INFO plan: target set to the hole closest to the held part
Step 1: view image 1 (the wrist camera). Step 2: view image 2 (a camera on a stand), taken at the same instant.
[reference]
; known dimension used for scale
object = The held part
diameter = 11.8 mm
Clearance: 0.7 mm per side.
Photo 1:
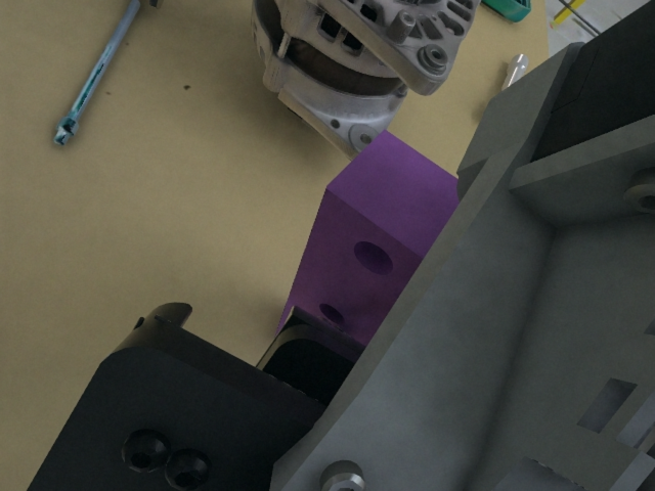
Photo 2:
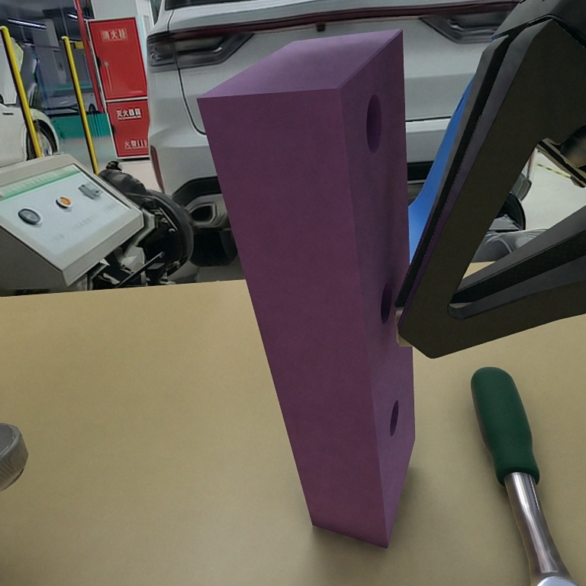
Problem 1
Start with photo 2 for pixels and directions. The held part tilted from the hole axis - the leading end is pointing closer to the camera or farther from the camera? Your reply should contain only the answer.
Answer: closer
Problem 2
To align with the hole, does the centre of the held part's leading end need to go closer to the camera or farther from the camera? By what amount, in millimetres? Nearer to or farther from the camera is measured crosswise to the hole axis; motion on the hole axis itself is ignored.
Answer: closer, 3.2 mm
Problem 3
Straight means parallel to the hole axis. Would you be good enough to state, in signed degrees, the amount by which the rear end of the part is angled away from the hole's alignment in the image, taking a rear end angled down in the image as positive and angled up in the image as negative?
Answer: -11°
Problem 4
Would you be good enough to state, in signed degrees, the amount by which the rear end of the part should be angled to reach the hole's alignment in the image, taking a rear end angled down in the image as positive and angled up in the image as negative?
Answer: +11°
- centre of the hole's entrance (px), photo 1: [332, 314]
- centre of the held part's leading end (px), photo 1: [320, 321]
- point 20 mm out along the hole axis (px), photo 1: [303, 352]
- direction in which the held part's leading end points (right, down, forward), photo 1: [0.36, -0.75, 0.56]
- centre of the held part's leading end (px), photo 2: [396, 327]
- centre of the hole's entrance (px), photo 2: [386, 302]
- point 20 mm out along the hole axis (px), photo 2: [456, 310]
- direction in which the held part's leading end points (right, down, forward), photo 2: [-0.97, 0.08, 0.24]
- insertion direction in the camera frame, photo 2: [-0.91, -0.10, 0.40]
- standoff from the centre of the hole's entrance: 3.1 mm
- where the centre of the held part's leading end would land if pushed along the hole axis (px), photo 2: [386, 325]
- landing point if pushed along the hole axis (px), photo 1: [324, 316]
